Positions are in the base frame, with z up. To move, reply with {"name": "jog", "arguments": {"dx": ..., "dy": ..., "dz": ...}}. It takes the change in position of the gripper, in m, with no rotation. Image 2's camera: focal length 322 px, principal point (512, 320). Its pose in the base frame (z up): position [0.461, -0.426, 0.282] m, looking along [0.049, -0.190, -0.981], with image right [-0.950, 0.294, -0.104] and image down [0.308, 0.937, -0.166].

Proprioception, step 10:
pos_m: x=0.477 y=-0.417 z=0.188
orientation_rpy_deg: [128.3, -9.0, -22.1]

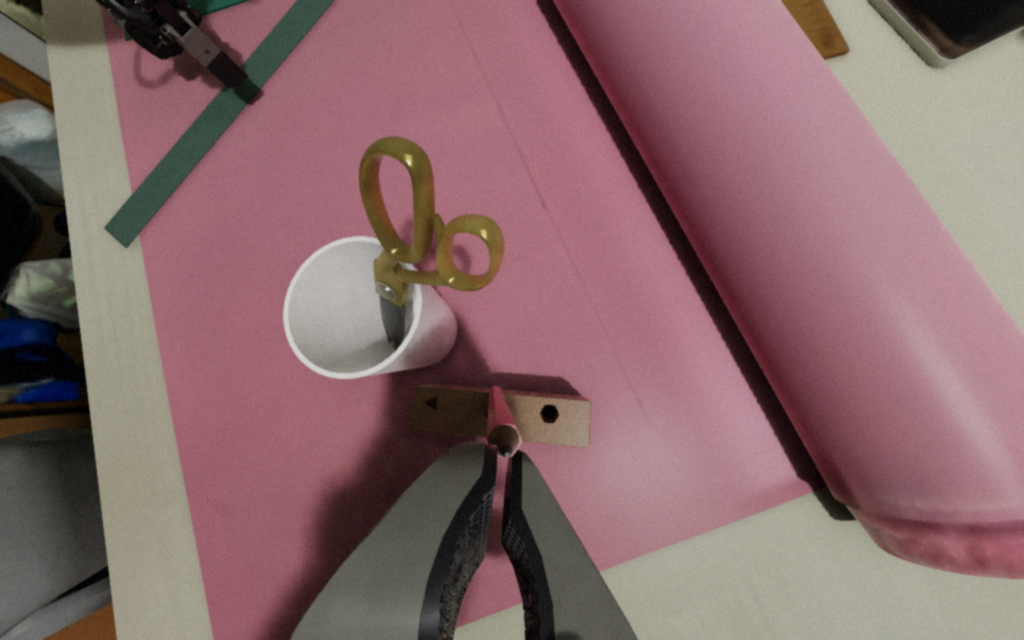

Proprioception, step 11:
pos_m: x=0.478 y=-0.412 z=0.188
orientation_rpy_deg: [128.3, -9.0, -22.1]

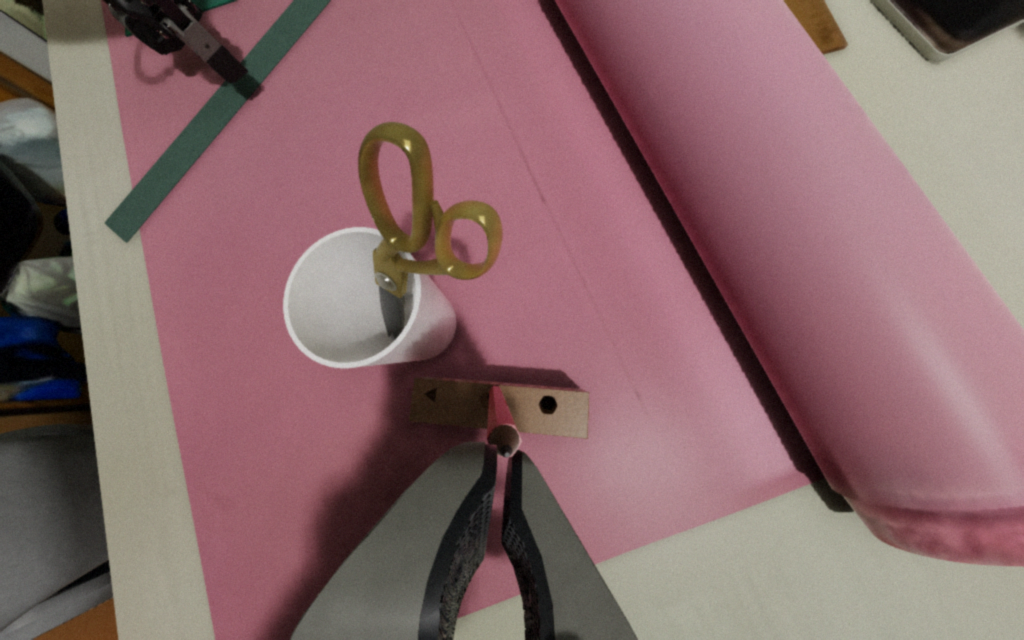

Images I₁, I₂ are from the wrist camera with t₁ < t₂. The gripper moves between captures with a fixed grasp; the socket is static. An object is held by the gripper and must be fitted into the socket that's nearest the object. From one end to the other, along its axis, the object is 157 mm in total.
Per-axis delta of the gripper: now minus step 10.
x=0.001 y=0.005 z=0.000

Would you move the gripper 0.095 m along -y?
{"name": "jog", "arguments": {"dx": 0.000, "dy": -0.095, "dz": 0.000}}

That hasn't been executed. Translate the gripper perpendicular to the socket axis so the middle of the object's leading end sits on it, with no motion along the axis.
{"name": "jog", "arguments": {"dx": 0.007, "dy": 0.004, "dz": 0.000}}
